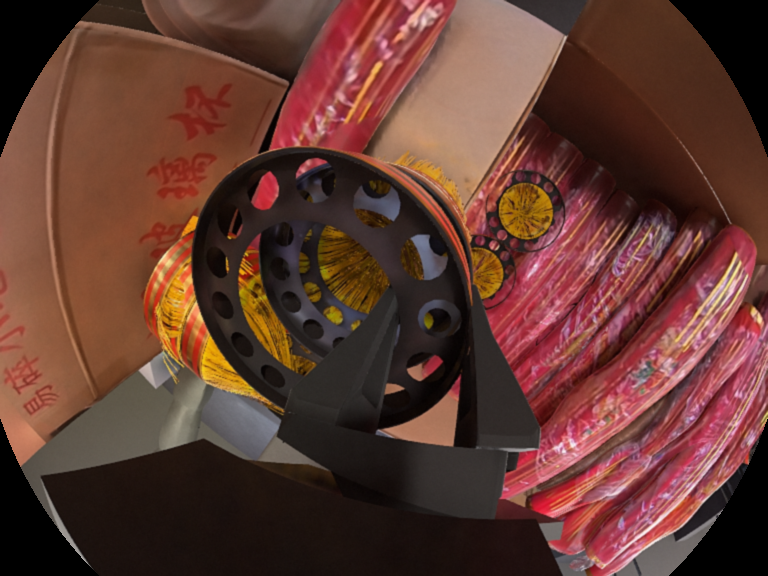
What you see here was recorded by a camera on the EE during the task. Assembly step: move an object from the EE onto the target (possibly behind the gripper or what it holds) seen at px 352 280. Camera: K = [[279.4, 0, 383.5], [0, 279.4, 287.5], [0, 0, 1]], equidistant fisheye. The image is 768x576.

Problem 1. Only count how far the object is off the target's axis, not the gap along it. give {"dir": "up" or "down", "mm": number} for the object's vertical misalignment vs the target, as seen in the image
{"dir": "up", "mm": 3}
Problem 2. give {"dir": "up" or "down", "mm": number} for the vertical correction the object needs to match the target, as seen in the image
{"dir": "down", "mm": 3}
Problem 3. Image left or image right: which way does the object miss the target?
Image left
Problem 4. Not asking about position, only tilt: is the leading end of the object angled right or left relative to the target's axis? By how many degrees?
0 deg
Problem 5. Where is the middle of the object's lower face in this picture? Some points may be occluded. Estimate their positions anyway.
(326, 295)
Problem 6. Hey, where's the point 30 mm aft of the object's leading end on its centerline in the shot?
(301, 319)
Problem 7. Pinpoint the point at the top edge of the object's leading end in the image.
(317, 150)
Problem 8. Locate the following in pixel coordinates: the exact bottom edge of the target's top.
(357, 372)
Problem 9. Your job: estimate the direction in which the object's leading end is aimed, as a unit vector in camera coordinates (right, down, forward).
[0.24, -0.39, 0.89]
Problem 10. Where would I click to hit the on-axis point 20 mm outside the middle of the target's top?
(341, 291)
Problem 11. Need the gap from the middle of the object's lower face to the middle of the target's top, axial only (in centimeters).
3.5 cm
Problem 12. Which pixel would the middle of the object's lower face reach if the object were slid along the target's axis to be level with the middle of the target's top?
(347, 275)
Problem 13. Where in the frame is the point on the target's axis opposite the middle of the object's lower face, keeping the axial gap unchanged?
(332, 300)
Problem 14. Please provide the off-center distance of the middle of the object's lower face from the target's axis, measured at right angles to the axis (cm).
0.5 cm
